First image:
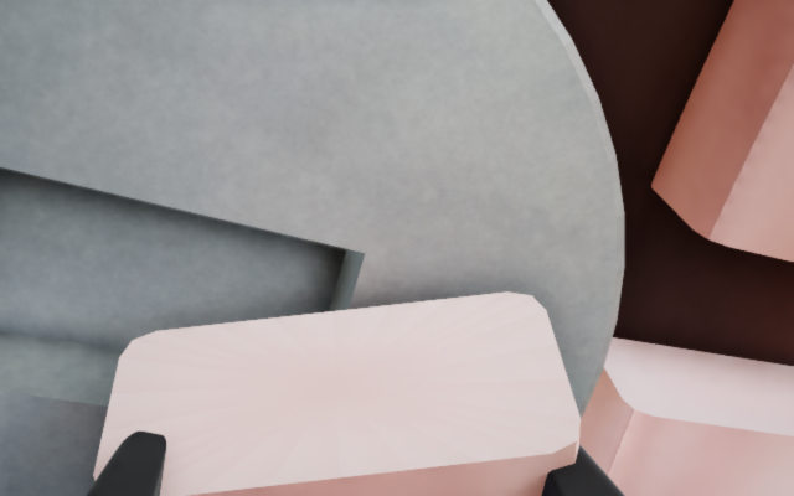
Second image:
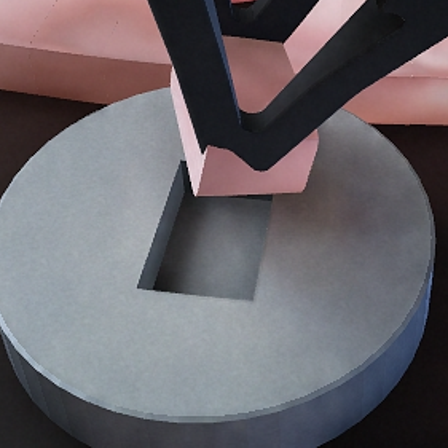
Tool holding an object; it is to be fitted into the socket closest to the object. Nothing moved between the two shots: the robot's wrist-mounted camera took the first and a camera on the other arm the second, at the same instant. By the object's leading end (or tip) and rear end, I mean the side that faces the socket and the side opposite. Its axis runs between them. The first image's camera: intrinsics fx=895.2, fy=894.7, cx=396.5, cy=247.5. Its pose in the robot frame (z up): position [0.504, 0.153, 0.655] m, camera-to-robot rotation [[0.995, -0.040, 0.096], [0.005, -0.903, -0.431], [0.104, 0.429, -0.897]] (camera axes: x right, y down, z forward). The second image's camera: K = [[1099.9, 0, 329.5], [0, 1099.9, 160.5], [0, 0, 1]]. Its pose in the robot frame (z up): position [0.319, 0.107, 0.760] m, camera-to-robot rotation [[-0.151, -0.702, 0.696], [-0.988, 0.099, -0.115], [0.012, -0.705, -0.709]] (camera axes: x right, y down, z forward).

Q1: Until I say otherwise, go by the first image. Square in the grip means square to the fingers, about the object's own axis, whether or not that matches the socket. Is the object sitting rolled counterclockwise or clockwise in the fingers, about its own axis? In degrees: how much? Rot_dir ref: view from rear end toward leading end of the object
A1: counterclockwise, 9 degrees
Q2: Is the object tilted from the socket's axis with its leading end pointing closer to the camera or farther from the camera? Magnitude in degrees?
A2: closer, 13 degrees
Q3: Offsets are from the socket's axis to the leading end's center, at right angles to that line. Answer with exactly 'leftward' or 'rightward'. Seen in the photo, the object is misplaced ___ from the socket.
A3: rightward
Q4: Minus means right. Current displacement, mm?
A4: -20.8 mm
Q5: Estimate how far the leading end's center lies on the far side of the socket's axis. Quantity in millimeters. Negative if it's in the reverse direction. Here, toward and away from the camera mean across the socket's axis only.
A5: 3.7
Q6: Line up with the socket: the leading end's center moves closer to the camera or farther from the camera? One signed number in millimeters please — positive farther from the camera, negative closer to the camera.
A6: -3.7
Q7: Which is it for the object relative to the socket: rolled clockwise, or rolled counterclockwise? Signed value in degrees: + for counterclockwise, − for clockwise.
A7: 23
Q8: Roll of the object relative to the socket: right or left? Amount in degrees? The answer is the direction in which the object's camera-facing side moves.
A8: left, 23 degrees
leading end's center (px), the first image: (348, 397)
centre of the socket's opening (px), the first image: (151, 314)
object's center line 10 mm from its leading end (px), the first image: (353, 477)
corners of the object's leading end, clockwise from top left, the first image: (129, 334), (532, 282), (533, 449), (193, 493)
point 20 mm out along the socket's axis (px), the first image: (117, 431)
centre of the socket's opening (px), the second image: (212, 226)
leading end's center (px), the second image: (231, 139)
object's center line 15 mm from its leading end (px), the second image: (243, 92)
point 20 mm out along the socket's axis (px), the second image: (206, 164)
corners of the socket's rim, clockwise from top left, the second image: (176, 159), (281, 169), (252, 301), (136, 289)
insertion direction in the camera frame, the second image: [-0.01, 0.71, 0.71]
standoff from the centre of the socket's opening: 7.6 mm
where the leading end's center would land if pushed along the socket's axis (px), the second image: (233, 161)
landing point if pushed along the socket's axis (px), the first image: (344, 356)
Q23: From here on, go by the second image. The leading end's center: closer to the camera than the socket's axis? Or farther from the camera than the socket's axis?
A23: farther
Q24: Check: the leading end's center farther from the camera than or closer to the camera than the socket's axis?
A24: farther
